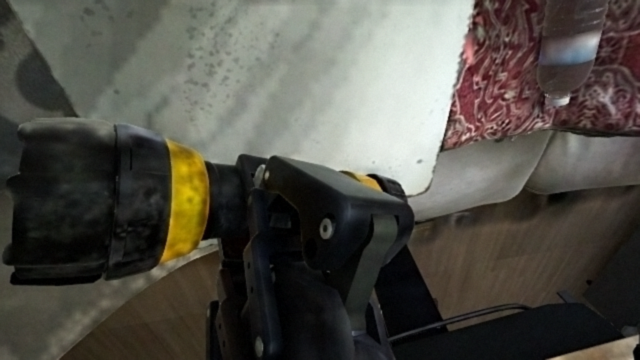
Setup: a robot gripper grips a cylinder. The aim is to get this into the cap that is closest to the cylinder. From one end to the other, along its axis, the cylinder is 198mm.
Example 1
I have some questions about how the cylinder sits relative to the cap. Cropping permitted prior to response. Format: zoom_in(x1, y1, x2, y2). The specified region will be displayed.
zoom_in(180, 20, 500, 340)
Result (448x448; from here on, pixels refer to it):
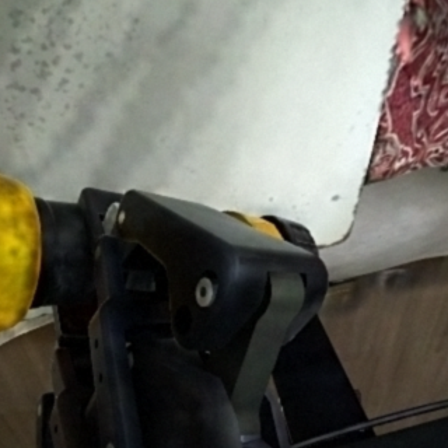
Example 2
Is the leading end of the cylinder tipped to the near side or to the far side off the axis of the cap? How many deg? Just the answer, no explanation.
12° to the far side
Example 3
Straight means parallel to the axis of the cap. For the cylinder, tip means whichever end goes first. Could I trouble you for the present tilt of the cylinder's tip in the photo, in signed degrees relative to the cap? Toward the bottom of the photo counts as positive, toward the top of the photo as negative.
-4°
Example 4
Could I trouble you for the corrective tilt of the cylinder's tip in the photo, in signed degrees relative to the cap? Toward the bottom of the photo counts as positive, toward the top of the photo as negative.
+4°
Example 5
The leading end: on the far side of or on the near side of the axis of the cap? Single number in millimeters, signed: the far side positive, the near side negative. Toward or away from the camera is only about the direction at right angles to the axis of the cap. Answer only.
-2
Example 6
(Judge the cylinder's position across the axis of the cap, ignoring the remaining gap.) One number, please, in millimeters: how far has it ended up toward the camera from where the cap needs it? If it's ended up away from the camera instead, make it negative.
+2 mm
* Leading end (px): [254, 255]
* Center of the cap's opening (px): [262, 256]
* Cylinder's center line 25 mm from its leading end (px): [225, 255]
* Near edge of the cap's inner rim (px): [289, 259]
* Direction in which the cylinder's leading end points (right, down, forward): [0.75, 0.06, 0.65]
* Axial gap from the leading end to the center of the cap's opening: 8 mm
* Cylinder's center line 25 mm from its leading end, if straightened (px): [220, 251]
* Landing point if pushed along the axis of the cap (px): [265, 256]
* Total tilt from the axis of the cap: 13°
